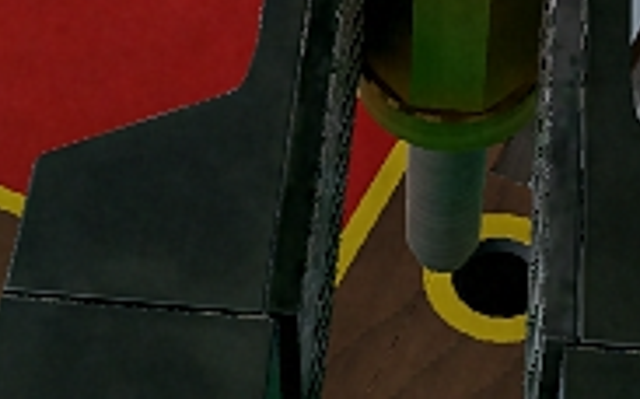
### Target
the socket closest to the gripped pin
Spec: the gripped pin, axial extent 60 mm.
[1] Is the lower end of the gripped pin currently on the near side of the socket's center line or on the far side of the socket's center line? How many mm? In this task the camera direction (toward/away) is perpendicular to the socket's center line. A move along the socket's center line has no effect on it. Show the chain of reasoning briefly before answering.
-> Bottom at (441, 252), socket at (500, 276)
Gap along the axis ≈ 7.4 mm
Pushed straight in, it lands at (439, 306)
Its miss has a component of 34.7 px to the near side
Scale that way ≈ 9.96 px/mm
Offset = 34.7 / 9.96 = 3.5 mm
=> near side, 3.5 mm

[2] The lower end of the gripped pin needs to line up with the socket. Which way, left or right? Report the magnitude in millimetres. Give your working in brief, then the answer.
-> Bottom at (441, 252), socket at (500, 276)
Gap along the axis ≈ 7.4 mm
Pushed straight in, it lands at (439, 306)
Its miss has a component of 59.1 px left
Scale that way ≈ 11.99 px/mm
Offset = 59.1 / 11.99 = 4.9 mm
=> right, 4.9 mm

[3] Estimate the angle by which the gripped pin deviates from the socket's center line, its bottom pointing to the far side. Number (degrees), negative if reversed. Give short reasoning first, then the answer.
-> If it were straight, the gripped pin would be seen about 37° from end-on
It's seen about 32° from end-on
Its back end leans 37 - 32 = 5° to the near side, so its bottom points to the far side
=> 5

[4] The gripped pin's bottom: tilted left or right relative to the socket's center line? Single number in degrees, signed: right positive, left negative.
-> 0
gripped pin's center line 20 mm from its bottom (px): (449, 106)
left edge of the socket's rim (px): (457, 273)
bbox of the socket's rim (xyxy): [457, 241, 543, 312]
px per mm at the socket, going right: 11.9
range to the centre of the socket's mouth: 18.0 cm
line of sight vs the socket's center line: 36 degrees
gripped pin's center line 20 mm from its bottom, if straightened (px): (449, 88)
